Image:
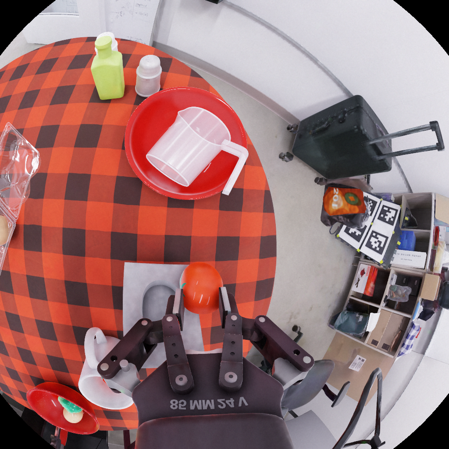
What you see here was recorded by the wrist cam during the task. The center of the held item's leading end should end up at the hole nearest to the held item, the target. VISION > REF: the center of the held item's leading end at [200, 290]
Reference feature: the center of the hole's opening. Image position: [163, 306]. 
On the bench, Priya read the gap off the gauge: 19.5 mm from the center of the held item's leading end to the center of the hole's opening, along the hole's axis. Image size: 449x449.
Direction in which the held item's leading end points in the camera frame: [-0.24, 0.84, 0.49]
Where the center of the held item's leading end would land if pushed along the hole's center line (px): [196, 295]
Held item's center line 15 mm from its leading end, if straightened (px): [204, 285]
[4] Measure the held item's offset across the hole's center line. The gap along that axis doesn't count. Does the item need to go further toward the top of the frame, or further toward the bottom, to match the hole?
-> Further toward the bottom
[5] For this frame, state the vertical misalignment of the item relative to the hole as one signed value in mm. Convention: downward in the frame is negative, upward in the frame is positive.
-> +19.3 mm
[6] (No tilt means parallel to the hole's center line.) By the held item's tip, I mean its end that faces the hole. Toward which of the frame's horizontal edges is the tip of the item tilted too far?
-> Toward the bottom edge
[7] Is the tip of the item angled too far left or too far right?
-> Too far right
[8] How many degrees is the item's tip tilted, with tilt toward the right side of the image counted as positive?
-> 5°
